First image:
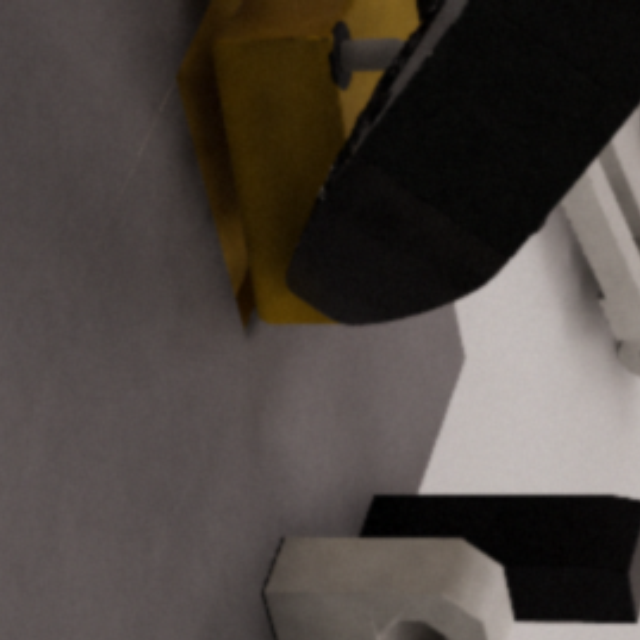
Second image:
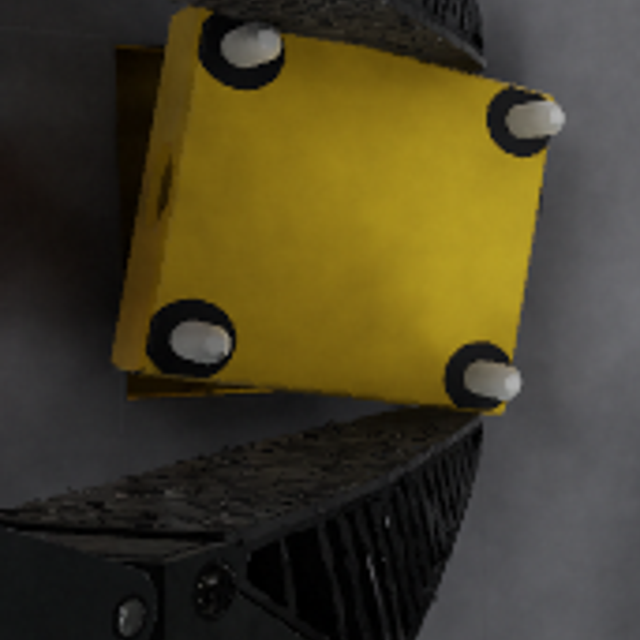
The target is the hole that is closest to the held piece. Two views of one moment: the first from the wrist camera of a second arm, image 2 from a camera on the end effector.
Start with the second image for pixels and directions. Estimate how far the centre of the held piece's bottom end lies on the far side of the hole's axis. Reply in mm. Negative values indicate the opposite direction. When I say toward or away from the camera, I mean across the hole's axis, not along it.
0.6

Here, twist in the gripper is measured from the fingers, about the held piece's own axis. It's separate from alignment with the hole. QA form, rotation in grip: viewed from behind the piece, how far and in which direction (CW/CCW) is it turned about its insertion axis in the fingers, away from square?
9° CW

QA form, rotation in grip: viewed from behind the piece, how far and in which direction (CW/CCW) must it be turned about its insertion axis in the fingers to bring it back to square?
9° CCW

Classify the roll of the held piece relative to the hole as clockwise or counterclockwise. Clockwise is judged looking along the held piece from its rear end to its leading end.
clockwise
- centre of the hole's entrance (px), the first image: [253, 123]
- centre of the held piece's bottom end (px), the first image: [275, 125]
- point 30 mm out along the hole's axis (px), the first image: [434, 117]
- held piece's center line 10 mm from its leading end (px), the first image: [335, 123]
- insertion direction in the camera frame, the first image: [-0.95, -0.06, 0.30]
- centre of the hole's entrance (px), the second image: [311, 225]
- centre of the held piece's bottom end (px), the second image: [323, 223]
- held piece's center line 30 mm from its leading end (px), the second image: [397, 222]
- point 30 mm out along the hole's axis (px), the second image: [380, 225]
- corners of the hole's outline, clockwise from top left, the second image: [110, 38], [474, 69], [480, 383], [124, 404]
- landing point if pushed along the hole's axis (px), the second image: [315, 223]
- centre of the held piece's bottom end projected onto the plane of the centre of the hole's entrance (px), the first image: [254, 126]
